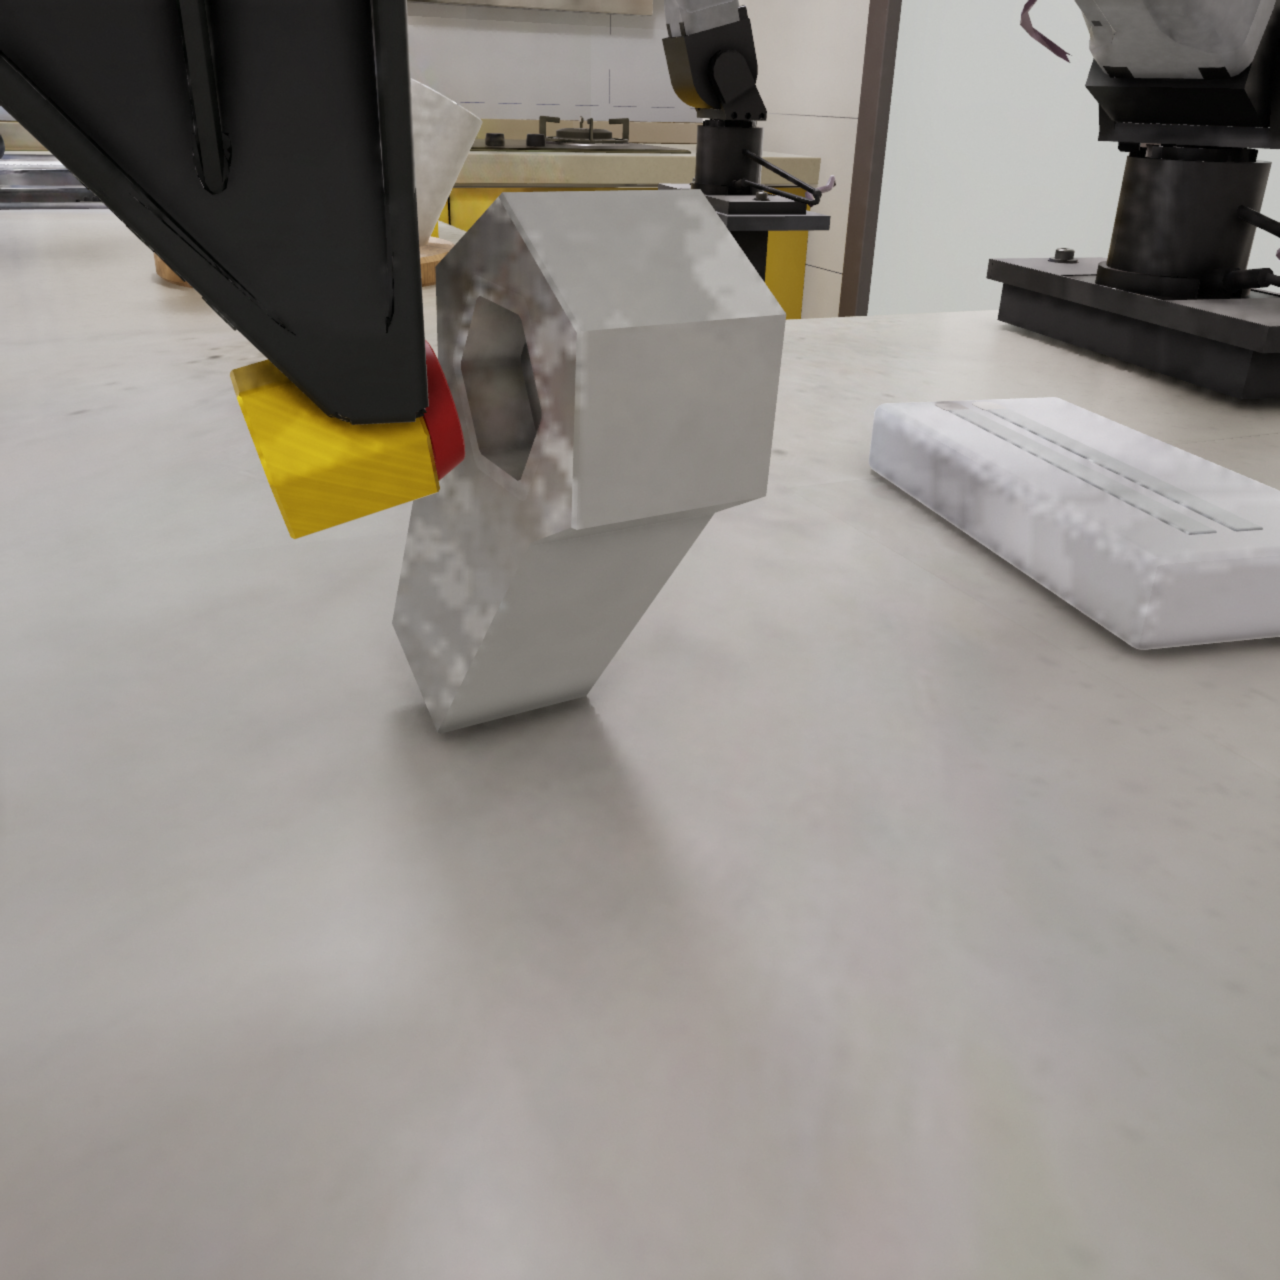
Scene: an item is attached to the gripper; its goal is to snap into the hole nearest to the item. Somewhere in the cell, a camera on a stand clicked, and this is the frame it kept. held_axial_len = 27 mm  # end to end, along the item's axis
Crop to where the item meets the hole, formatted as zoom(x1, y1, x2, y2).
zoom(150, 90, 610, 550)
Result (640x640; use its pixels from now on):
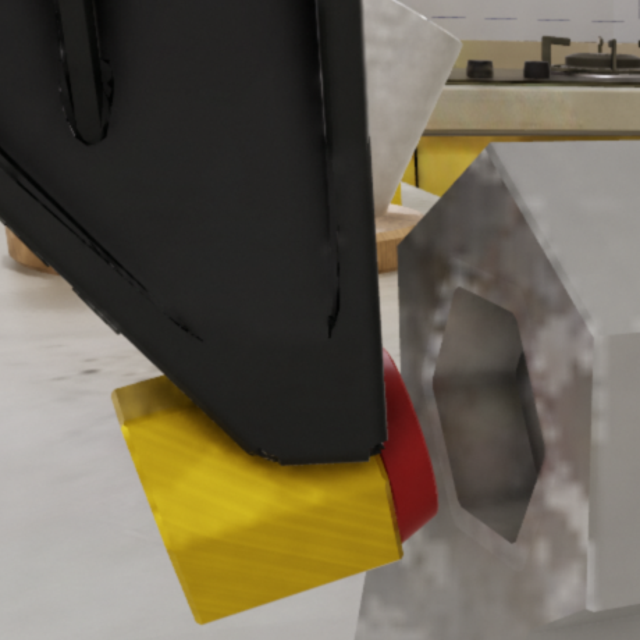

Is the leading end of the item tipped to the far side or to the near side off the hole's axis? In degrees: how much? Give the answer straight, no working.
near side, 14°

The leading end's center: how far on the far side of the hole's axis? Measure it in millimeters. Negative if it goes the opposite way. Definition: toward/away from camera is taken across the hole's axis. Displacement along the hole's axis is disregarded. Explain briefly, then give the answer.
Leading end at [409, 430], hole at [485, 415]
Gap along the axis ≈ 6.8 mm
Pushed straight in, it lands at [469, 423]
Its miss has a component of 17.1 px to the far side
Scale that way ≈ 3.88 px/mm
Offset = 17.1 / 3.88 = 4.4 mm
Answer: +4.4

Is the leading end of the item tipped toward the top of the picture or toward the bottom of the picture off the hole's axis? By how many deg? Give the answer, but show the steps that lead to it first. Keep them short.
Leading end at [409, 430]
20 mm back along its center line: [221, 488]
If it were straight, that would be at [218, 450]
The difference has a component of 38.4 px toward the bottom of the picture
At about 10.26 px/mm, that's 38.4 / 10.26 = 3.7 mm
Its tail end leans asin(3.7 / 20) = 11° that way, so its leading end points toward the top of the picture
Answer: up, 11°

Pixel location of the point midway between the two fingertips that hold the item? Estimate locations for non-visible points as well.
[242, 460]

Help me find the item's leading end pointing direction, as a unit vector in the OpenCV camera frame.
[0.91, -0.34, 0.23]

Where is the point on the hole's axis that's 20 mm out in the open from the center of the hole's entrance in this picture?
[299, 435]

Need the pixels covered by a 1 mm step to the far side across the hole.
4.0
